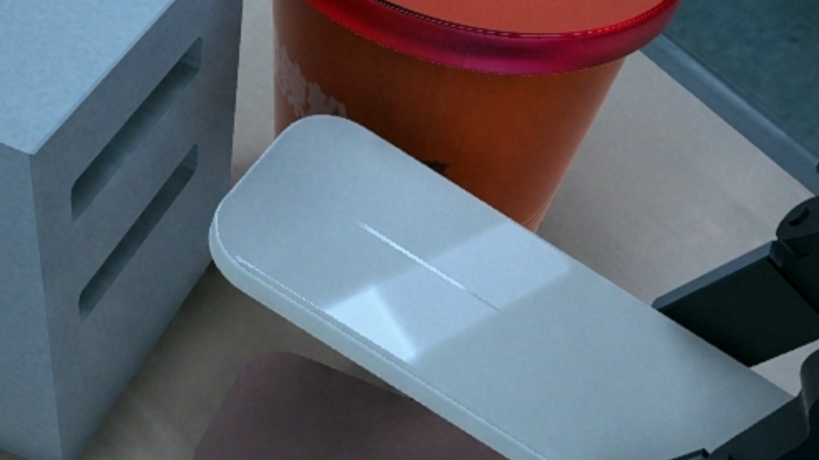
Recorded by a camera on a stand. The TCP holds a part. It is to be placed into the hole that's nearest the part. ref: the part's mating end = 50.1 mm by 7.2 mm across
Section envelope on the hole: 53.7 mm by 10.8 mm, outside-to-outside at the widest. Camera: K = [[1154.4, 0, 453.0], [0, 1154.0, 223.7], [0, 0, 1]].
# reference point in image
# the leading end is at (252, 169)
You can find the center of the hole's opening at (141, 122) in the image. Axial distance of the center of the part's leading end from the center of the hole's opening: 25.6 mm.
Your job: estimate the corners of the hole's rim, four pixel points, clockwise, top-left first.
(202, 32), (200, 69), (72, 225), (69, 187)
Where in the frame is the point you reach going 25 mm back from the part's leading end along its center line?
(354, 233)
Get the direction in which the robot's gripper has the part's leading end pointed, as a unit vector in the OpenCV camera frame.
[-0.85, -0.53, 0.01]
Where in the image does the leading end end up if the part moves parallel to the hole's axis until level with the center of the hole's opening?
(140, 125)
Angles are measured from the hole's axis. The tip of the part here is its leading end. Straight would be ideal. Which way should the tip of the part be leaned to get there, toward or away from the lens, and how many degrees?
Away from the lens, 4°
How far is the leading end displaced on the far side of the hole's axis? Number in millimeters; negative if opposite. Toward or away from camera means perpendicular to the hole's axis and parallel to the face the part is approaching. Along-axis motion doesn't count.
-0.1
